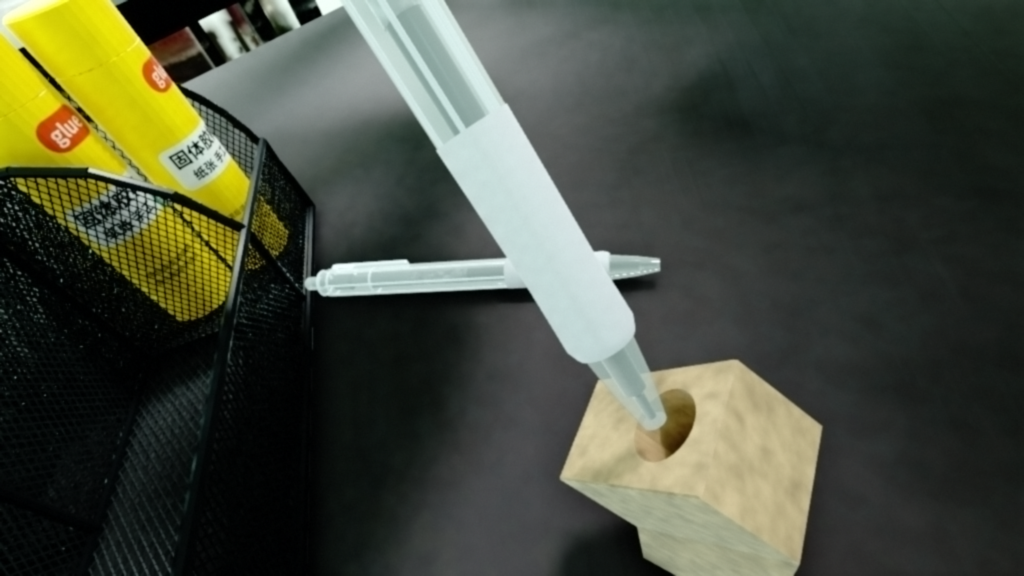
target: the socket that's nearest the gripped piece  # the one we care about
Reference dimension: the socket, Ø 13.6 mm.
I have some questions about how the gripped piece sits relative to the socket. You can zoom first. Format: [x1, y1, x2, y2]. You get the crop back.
[490, 180, 840, 530]
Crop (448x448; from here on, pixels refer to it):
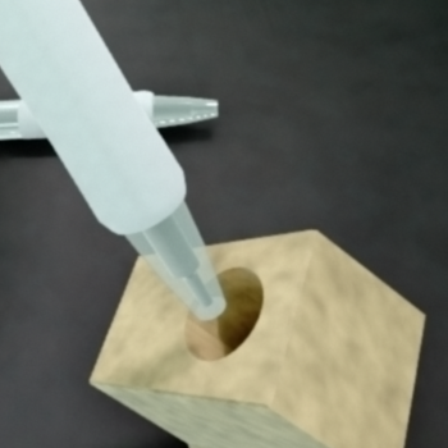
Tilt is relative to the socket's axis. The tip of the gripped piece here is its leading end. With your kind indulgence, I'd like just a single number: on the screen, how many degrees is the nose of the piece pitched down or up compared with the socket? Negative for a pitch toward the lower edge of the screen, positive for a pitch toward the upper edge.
-20°
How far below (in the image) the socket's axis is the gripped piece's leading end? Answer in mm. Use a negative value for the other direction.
0.4
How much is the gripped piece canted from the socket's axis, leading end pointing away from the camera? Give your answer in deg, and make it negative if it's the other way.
3
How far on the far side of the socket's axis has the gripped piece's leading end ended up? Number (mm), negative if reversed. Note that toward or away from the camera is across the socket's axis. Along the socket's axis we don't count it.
-0.7
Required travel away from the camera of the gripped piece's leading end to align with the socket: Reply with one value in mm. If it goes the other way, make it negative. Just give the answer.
0.7
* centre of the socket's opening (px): (222, 312)
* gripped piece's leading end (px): (210, 308)
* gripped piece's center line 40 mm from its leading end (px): (49, 49)
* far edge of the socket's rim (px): (196, 295)
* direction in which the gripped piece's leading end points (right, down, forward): [0.53, 0.80, 0.26]
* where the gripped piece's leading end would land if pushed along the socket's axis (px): (223, 317)
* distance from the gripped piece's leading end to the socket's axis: 0.8 mm
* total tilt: 20 degrees
